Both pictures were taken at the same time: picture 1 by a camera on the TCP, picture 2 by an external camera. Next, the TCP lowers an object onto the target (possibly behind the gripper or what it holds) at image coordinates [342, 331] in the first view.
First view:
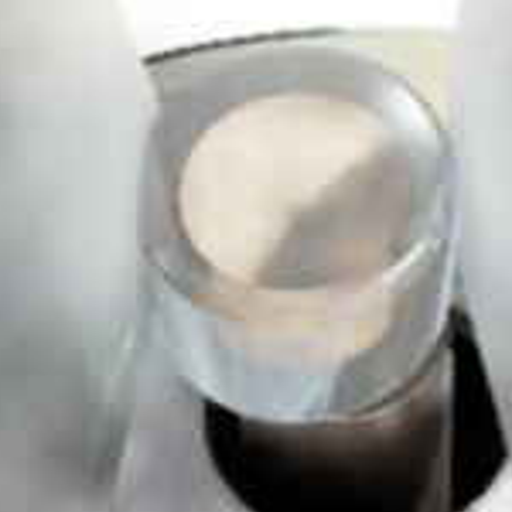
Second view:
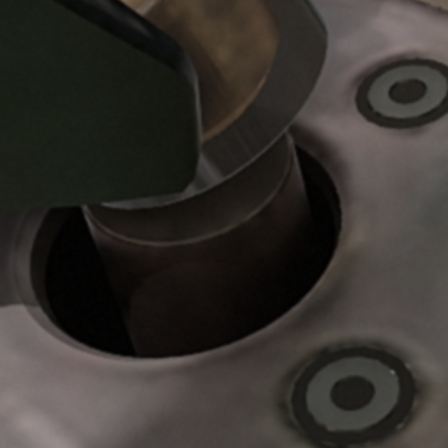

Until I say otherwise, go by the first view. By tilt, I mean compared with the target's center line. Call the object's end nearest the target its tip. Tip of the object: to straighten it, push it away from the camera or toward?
Toward

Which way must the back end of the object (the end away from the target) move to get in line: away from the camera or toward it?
Away from the camera

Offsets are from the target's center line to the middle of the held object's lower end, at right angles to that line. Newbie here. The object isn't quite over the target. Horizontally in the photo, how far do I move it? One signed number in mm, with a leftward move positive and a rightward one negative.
-3 mm

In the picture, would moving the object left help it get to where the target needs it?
No

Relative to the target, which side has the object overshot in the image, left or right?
Left

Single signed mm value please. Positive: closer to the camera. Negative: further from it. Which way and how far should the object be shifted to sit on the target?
2

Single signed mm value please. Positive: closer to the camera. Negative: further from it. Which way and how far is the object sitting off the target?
-2

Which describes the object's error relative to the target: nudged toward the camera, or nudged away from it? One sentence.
It's nudged away from the camera.
